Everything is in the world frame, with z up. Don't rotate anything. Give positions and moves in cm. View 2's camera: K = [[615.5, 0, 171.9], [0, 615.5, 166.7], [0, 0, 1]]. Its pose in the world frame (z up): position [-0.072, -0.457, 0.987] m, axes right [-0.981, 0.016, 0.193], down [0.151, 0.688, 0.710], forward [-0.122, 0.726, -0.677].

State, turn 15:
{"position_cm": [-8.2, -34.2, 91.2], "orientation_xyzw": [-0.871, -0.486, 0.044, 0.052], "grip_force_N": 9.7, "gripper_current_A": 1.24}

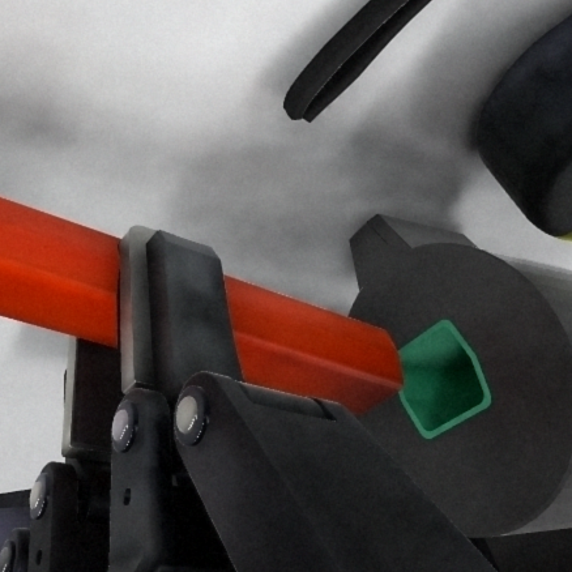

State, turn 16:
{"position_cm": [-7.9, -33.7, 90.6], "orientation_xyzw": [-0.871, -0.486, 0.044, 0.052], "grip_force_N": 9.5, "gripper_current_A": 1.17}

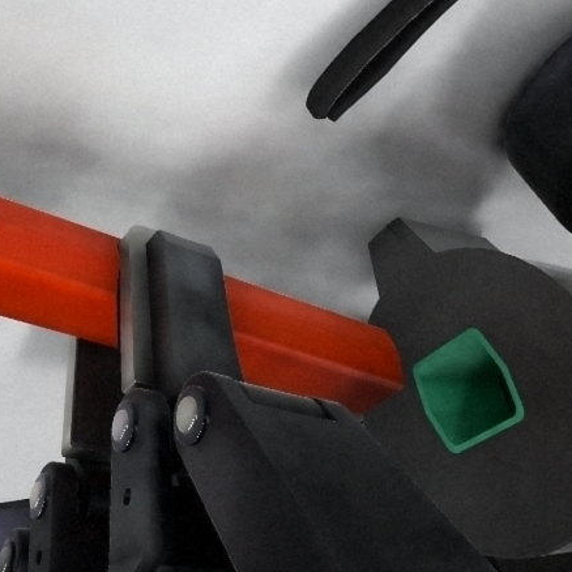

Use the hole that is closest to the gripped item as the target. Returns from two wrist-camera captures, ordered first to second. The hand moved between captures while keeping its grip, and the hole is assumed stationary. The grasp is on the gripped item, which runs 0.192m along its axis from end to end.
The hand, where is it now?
[-7.9, -33.7, 90.6]

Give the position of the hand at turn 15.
[-8.2, -34.2, 91.2]
